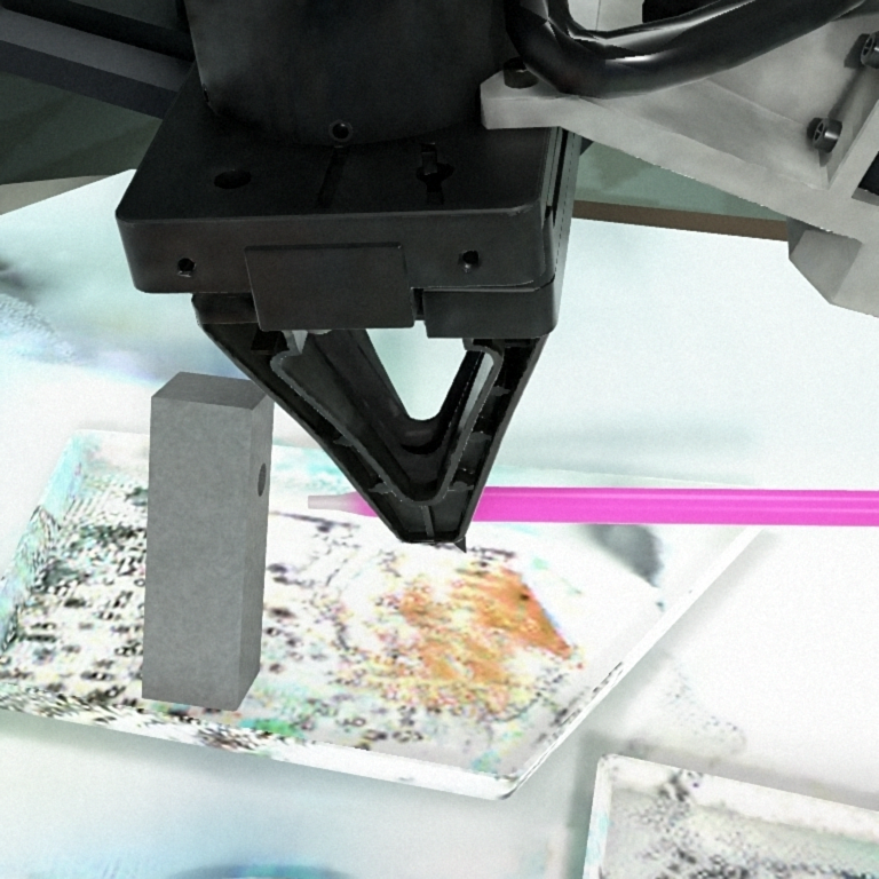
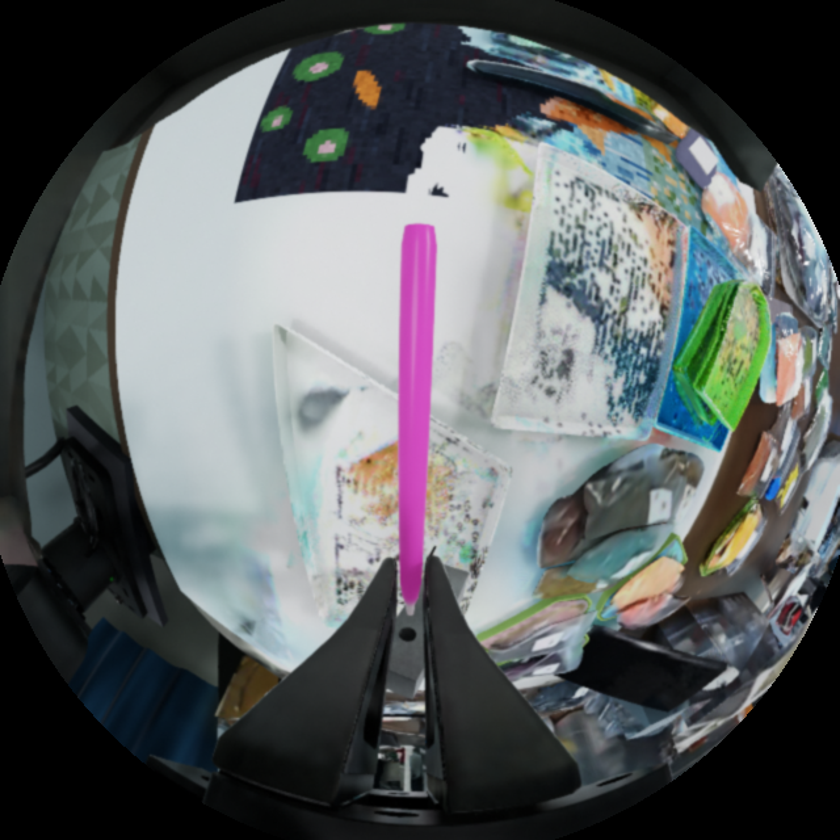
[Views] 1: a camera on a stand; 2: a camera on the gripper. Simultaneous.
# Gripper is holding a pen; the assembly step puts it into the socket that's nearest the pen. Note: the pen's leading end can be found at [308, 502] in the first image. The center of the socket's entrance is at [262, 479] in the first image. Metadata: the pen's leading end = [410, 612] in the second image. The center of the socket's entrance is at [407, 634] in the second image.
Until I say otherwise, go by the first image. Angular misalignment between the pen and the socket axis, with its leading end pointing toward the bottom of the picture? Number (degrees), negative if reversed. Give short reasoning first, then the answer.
Leading end at [308, 502]
50 mm back along its center line: [552, 504]
If it were straight, that would be at [550, 533]
The difference has a component of 28.6 px toward the top of the picture
At about 4.97 px/mm, that's 28.6 / 4.97 = 5.8 mm
Its back end leans asin(5.8 / 50) = 7° that way, so its leading end points toward the bottom of the picture
=> 7

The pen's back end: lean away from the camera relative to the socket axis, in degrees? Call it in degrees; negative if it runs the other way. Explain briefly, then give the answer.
If it were straight, the pen would be seen about 79° from end-on
It's seen about 77° from end-on
Its back end leans 79 - 77 = 2° nearer to the camera, so its leading end points further from the camera
=> -2

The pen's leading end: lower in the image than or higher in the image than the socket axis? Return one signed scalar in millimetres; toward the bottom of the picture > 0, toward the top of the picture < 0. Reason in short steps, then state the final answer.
Leading end at [308, 502], socket at [262, 479]
Gap along the axis ≈ 9.7 mm
Pushed straight in, it lands at [262, 496]
Its miss has a component of 16.2 px toward the bottom of the picture
Scale that way ≈ 4.88 px/mm
Offset = 16.2 / 4.88 = 3.3 mm
=> 3.3

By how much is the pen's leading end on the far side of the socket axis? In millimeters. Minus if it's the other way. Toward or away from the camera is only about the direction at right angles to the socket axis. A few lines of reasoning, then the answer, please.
The first image: leading end at [308, 502], socket at [262, 479]
The second image: leading end at [410, 612], socket at [407, 634]
Let g be the gap along the axis, d the offset away from the first image's camera, and s the offset downward in the first image
s ≈ 3.3 mm
In the first image it looks 10.1 mm out along the axis: 0.98 g + 0.21 d = 10.1
In the second image it looks 0.0 mm across the axis (right is positive): -0.77 d + 0.64 s = 0.0
Solving: g = 9.7 mm, d = 2.7 mm
=> 2.7
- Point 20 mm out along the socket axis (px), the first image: [358, 492]
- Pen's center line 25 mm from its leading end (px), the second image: [410, 574]
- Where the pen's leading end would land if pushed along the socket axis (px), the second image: [408, 626]
